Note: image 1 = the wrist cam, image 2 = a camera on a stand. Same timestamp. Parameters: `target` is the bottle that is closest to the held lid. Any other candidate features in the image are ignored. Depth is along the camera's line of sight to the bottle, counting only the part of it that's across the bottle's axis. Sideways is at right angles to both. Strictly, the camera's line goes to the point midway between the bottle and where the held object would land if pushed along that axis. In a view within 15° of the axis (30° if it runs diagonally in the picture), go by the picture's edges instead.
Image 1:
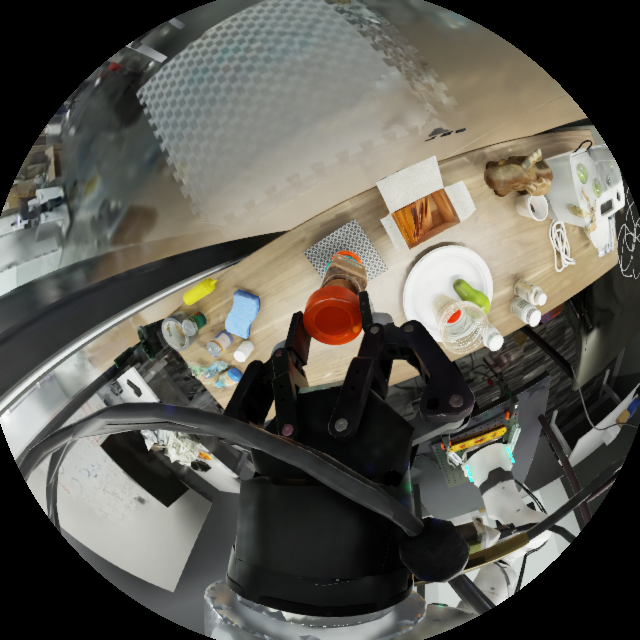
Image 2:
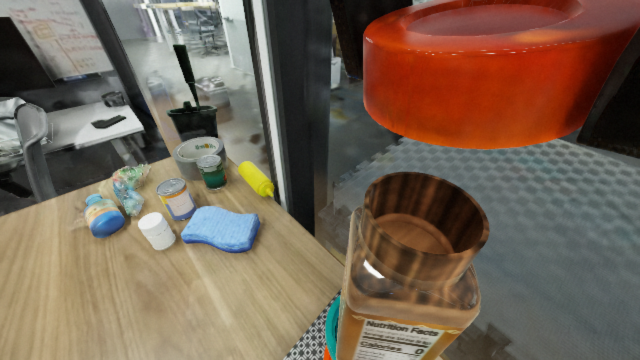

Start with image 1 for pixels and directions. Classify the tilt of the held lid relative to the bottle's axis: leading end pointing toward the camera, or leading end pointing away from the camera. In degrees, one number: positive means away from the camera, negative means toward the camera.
-10
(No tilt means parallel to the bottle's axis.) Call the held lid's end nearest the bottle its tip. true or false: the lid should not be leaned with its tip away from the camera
false
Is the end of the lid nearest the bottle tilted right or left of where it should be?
left
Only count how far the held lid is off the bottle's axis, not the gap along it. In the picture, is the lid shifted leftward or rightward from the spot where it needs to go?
It's shifted leftward.
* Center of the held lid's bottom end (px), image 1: (334, 311)
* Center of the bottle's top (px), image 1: (340, 297)
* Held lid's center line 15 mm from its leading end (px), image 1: (333, 322)
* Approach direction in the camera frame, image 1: [0.14, -0.41, 0.90]
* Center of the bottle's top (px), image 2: (423, 207)
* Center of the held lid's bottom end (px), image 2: (461, 91)
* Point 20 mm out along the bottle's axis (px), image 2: (444, 154)
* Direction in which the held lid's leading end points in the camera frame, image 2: [0.17, 0.72, 0.67]
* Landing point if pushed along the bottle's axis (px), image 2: (420, 202)
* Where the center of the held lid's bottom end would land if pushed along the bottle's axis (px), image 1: (337, 296)
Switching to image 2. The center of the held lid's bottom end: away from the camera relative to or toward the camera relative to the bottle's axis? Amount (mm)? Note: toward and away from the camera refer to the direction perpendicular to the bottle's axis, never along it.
Away, 2 mm
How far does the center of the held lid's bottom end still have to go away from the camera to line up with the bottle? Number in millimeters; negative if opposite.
-2
